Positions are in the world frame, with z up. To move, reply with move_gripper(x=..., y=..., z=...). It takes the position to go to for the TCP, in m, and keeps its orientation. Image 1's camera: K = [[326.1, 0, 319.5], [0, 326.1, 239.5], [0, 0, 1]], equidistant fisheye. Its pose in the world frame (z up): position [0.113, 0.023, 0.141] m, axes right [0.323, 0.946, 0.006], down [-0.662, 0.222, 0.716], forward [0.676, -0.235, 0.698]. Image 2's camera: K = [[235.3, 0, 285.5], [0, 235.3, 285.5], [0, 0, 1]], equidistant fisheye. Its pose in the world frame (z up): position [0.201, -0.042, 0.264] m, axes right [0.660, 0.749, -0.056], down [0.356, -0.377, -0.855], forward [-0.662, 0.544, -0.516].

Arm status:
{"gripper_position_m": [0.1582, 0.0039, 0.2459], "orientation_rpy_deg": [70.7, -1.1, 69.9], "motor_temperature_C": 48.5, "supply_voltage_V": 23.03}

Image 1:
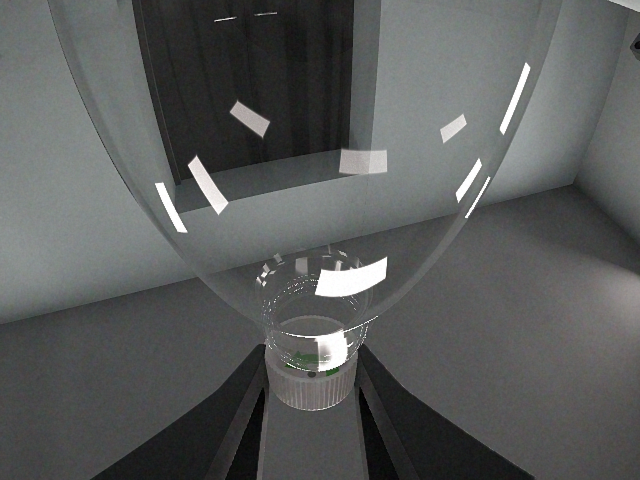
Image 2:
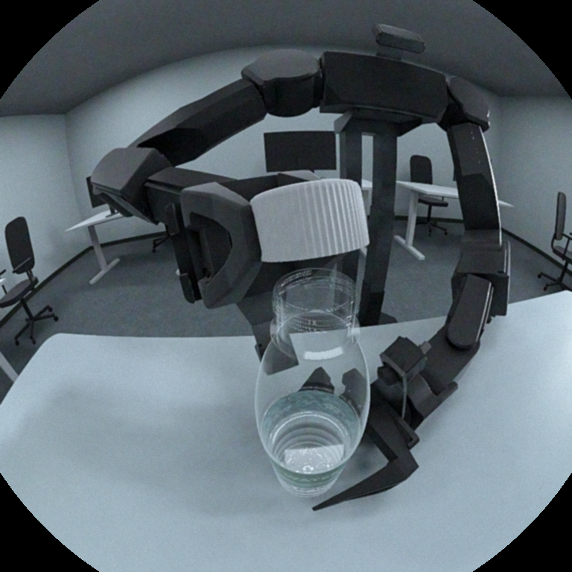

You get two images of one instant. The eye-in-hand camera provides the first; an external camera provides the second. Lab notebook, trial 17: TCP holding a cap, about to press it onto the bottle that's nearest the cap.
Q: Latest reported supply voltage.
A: 23.03 V
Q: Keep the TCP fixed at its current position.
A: move_gripper(x=0.1582, y=0.0039, z=0.2459)
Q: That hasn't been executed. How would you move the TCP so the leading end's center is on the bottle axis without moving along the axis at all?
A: move_gripper(x=0.1573, y=0.0059, z=0.2459)
